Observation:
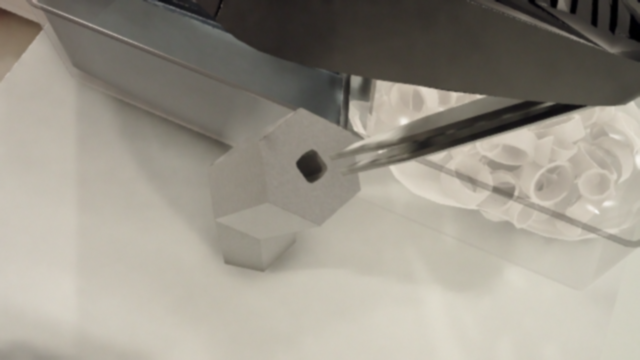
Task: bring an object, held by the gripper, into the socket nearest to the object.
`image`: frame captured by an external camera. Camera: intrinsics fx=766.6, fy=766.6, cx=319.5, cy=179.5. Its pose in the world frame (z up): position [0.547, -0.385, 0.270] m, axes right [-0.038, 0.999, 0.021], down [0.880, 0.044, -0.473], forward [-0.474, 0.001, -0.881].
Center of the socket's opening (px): (311, 166)
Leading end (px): (336, 164)
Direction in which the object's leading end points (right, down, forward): [-0.44, 0.13, 0.89]
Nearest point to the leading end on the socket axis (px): (367, 145)
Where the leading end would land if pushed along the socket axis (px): (283, 183)
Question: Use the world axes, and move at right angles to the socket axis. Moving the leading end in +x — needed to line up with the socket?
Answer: No
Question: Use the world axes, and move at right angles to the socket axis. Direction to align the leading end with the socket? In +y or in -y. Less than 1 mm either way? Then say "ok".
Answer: +y
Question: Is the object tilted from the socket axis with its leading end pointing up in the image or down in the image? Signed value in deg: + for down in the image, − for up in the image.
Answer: -1.2
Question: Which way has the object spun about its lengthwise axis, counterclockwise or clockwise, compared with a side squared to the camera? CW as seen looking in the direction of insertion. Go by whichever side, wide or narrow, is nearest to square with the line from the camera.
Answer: Counterclockwise
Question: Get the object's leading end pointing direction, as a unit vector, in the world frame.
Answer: [-0.29, -0.44, -0.85]
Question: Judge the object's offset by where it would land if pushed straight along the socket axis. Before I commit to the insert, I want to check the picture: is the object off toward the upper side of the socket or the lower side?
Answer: It's off toward the lower side in the picture.
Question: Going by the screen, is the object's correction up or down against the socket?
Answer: The correction is up on the screen.
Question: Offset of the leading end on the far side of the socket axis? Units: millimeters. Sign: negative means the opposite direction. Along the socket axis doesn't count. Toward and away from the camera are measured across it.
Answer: -10
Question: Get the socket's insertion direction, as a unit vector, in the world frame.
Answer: [-0.27, -0.43, -0.86]
